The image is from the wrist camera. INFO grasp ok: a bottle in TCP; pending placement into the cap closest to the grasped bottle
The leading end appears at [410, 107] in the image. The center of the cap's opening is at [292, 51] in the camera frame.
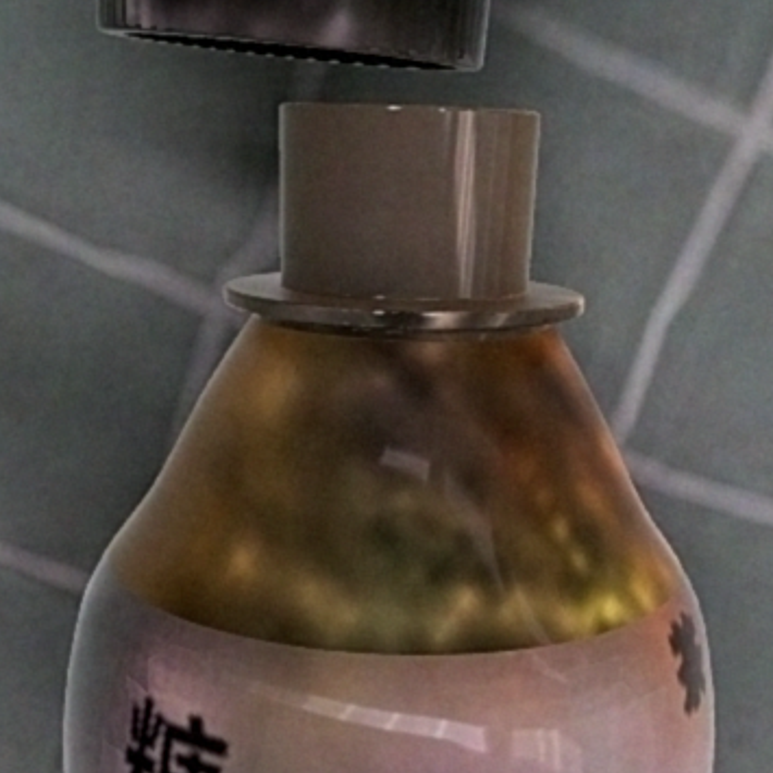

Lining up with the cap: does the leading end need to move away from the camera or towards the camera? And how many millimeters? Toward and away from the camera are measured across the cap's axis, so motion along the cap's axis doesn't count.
Unclear from this view: somewhere between 10 mm towards and 4 mm away. I'd look again from closer, or from another side.
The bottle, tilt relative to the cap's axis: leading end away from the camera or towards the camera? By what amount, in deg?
2° away
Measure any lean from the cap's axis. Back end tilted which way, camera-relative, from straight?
Toward the camera.
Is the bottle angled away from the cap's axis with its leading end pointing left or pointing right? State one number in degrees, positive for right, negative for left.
-3
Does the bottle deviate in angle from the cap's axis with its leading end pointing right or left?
left
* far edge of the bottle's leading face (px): [404, 110]
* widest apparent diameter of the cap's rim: 335 px
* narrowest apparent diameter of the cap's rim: 12 px
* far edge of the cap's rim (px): [298, 56]
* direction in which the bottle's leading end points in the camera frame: [0.03, -0.92, -0.39]
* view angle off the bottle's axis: 89°
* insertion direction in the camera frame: [0.09, -0.91, -0.42]
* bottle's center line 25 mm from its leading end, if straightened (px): [386, 401]
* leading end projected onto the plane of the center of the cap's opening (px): [414, 62]
